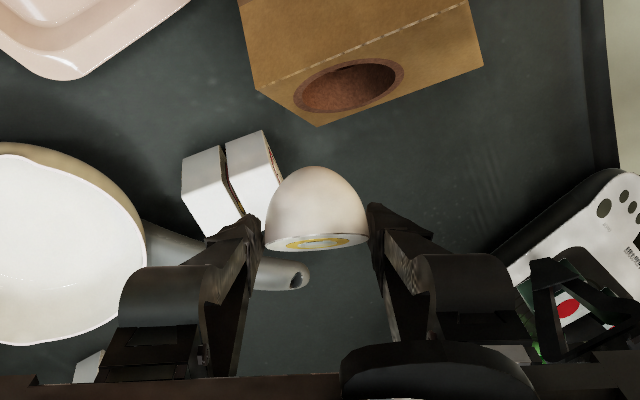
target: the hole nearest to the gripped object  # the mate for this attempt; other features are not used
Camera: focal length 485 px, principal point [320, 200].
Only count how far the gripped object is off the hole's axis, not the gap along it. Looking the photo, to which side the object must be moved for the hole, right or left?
Right

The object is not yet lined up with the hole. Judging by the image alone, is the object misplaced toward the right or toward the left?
Toward the left

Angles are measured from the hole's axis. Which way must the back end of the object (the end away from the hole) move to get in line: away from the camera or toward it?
Away from the camera

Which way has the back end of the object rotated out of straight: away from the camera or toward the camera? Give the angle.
Toward the camera, 2°

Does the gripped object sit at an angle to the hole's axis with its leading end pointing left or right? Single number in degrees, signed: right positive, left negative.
+7

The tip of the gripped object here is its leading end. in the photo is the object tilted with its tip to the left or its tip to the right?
right

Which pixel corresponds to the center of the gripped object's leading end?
[311, 167]

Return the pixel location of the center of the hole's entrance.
[348, 88]

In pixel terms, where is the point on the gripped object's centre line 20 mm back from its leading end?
[315, 218]

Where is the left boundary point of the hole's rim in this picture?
[302, 99]

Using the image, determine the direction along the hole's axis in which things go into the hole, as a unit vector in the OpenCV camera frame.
[-0.21, -0.95, 0.21]

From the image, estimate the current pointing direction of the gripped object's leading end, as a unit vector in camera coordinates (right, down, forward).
[-0.08, -0.97, 0.23]

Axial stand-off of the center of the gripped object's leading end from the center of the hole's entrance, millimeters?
29.4 mm

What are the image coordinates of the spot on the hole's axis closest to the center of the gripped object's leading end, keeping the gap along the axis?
[365, 156]

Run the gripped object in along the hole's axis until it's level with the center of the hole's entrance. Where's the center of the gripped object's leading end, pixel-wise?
[296, 99]
